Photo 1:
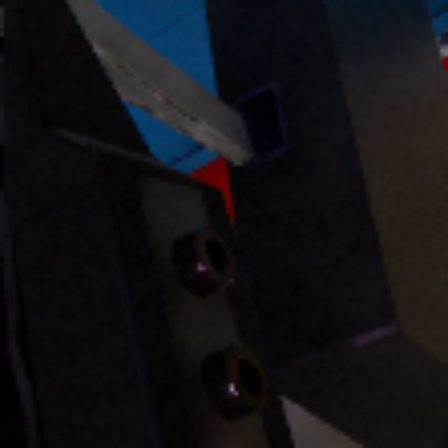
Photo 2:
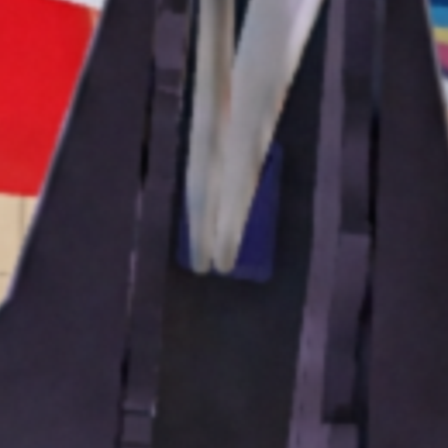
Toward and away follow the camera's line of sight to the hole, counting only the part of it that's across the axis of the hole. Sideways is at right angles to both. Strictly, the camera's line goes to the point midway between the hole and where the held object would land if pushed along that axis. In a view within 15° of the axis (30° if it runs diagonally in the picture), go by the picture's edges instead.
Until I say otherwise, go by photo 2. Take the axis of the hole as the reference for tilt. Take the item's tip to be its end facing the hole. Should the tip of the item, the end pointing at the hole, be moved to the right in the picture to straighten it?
No
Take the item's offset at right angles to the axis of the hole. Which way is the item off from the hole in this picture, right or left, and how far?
Left, 1 mm
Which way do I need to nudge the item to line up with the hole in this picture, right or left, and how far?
Right, 1 mm
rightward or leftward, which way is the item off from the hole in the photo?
leftward
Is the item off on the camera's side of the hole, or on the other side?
the camera's side
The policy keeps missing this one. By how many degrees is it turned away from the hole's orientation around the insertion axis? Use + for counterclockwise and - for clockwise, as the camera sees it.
9°
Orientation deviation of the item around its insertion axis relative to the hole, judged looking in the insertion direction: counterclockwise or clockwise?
counterclockwise
